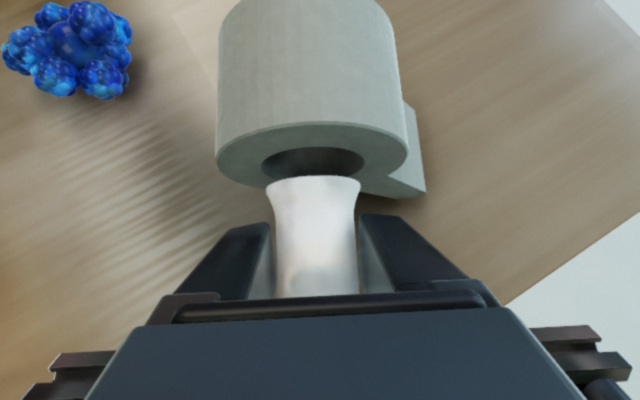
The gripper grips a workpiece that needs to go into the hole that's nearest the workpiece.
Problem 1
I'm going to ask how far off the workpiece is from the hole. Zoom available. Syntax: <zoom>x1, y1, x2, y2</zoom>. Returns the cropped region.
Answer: <zoom>200, 80, 440, 320</zoom>
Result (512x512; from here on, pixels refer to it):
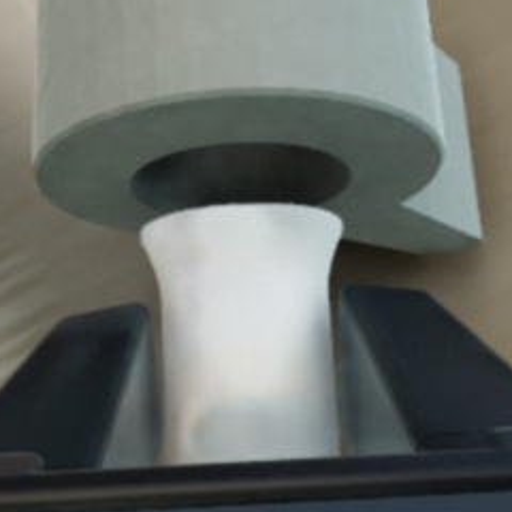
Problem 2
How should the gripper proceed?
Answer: Swing the workpiece's rear end 4° toward the camera, pivoting on its leading end. Move the workpiece 1.8 mm toward the camera. Then guide it straight in.
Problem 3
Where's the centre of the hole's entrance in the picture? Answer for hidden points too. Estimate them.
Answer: (240, 186)
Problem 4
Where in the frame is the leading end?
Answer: (241, 228)
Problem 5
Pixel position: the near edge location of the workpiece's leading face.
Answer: (239, 202)
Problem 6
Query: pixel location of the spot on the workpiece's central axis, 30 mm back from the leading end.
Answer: (252, 438)
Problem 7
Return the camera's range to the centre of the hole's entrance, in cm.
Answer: 10.4 cm
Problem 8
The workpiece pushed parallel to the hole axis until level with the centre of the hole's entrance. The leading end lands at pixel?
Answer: (239, 190)
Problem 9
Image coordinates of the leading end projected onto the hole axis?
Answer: (242, 224)
